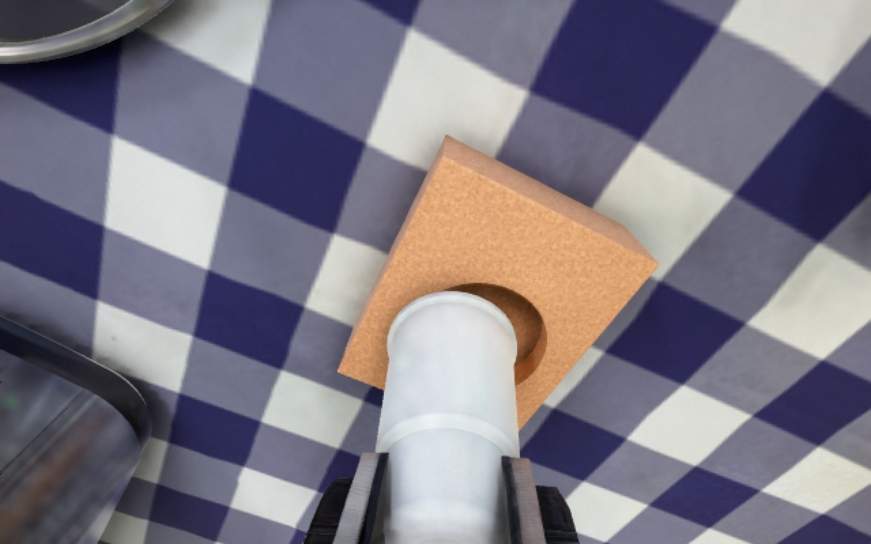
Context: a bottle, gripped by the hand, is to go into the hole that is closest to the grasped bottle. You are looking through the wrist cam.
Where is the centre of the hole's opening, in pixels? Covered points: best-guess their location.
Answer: (476, 343)

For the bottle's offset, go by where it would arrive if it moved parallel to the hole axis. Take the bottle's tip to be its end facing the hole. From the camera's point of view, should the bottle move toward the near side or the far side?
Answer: Toward the far side.

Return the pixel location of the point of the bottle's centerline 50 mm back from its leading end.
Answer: (446, 468)

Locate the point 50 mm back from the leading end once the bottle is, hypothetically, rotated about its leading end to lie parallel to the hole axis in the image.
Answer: (448, 467)

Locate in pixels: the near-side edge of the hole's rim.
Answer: (476, 282)

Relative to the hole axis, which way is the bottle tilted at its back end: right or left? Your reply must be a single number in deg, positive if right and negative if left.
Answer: -1

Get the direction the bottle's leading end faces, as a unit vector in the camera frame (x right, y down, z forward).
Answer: [0.06, -0.48, 0.88]

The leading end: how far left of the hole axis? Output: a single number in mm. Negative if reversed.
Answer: 8.8

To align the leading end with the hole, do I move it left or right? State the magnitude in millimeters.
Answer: right, 8.8 mm

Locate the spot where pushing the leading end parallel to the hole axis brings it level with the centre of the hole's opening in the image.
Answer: (451, 341)

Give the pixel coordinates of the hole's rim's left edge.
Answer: (407, 344)

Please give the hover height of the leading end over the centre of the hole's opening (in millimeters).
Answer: 2.0 mm

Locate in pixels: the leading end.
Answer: (451, 344)
